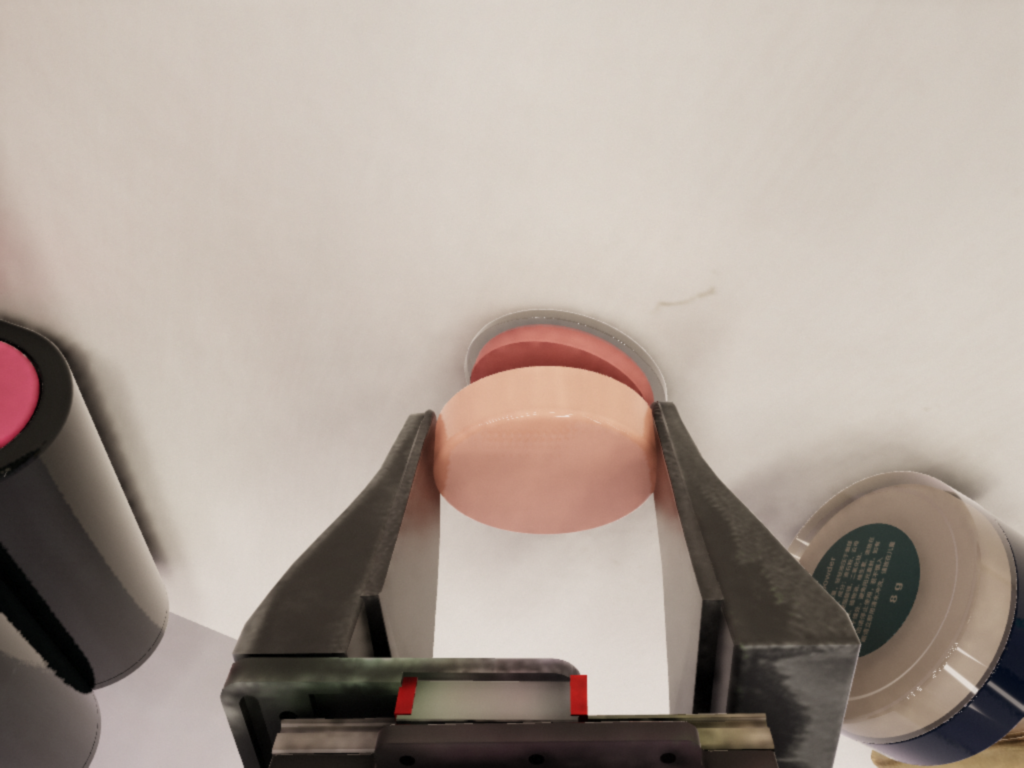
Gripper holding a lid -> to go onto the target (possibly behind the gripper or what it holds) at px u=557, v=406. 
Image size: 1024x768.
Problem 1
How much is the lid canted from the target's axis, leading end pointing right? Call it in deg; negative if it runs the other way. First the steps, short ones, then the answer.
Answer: Leading end at [545, 436]
10 mm back along its center line: [546, 469]
If it were straight, that would be at [535, 467]
The difference has a component of 10.7 px right
At about 4.07 px/mm, that's 10.7 / 4.07 = 2.6 mm
Its tail end leans asin(2.6 / 10) = 15° that way, so its leading end points left
Answer: -15
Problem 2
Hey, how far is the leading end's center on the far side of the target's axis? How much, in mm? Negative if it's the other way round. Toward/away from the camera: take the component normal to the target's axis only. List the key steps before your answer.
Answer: Leading end at [545, 436], target at [557, 406]
Gap along the axis ≈ 9.7 mm
Pushed straight on, it lands at [555, 407]
Its miss has a component of 1.0 px away from the camera
Scale that way ≈ 2.31 px/mm
Offset = 1.0 / 2.31 = 0.4 mm
Answer: 0.4
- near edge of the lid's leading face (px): [566, 366]
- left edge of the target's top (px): [468, 378]
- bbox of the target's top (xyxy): [468, 342, 650, 462]
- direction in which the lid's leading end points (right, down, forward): [0.01, -0.78, 0.63]
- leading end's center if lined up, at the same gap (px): [548, 435]
